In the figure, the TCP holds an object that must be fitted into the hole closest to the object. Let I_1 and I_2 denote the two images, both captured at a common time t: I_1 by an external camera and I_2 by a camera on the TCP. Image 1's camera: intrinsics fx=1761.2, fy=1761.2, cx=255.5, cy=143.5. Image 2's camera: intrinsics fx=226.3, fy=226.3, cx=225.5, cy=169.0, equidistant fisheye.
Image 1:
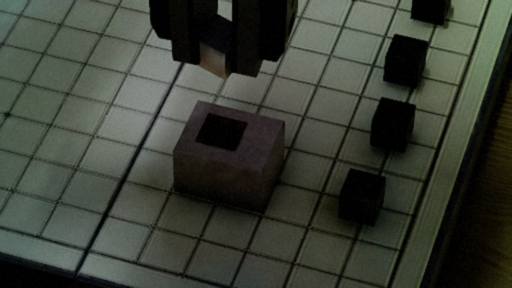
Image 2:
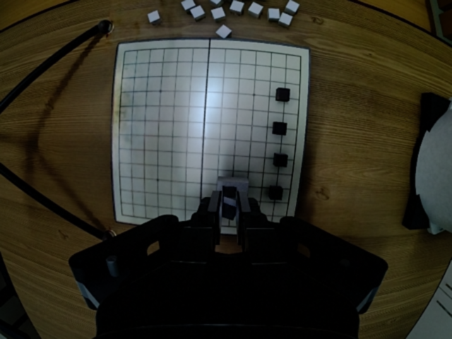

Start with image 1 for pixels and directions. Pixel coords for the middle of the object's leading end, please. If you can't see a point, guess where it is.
x=220, y=59
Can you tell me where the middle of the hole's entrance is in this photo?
x=221, y=132
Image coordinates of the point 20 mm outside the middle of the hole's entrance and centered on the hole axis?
x=221, y=82
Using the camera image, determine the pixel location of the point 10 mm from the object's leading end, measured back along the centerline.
x=220, y=35
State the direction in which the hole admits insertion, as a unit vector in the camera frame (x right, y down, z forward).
[-0.01, 0.69, 0.73]
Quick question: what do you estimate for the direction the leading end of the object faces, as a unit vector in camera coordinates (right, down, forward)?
[-0.01, 0.62, 0.79]
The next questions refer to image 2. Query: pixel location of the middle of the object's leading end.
x=228, y=205
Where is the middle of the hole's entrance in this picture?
x=229, y=193
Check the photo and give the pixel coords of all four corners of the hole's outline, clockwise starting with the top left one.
x=222, y=185, x=236, y=186, x=235, y=200, x=221, y=199
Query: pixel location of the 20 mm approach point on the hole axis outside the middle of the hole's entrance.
x=228, y=200
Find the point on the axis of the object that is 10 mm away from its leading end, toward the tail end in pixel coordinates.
x=228, y=211
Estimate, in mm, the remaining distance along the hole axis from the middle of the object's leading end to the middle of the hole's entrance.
29.1 mm
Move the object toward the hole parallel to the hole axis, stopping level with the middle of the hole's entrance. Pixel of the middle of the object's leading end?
x=229, y=193
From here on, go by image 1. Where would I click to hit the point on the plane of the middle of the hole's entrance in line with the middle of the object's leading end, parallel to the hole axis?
x=220, y=132
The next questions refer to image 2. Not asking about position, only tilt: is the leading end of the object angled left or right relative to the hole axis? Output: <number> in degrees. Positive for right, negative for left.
-1
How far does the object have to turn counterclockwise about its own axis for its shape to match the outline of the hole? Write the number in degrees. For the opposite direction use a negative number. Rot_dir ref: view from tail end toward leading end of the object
17
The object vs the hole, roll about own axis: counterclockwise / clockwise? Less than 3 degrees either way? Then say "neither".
Clockwise
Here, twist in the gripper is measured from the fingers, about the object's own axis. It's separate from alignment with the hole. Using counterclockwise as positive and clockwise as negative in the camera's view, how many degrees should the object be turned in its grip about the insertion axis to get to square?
+20°
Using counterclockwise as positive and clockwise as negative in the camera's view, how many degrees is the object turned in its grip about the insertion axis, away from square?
-20°
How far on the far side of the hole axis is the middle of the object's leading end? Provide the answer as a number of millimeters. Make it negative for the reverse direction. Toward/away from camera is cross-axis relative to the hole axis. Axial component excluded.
0.3
